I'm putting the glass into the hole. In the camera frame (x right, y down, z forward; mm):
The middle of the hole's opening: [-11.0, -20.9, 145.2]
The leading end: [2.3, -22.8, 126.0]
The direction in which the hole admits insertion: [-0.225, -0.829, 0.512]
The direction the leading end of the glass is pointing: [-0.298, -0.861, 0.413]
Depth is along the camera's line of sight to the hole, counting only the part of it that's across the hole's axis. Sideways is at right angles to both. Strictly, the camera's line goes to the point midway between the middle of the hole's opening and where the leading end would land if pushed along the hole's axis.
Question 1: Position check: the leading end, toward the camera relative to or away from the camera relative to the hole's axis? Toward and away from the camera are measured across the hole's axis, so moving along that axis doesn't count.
Toward
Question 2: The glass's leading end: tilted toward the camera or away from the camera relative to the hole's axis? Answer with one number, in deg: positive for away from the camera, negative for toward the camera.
-6
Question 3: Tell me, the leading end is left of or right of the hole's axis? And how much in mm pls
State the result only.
Right, 14 mm
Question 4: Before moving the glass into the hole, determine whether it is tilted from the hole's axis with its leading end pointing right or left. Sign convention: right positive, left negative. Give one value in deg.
-4
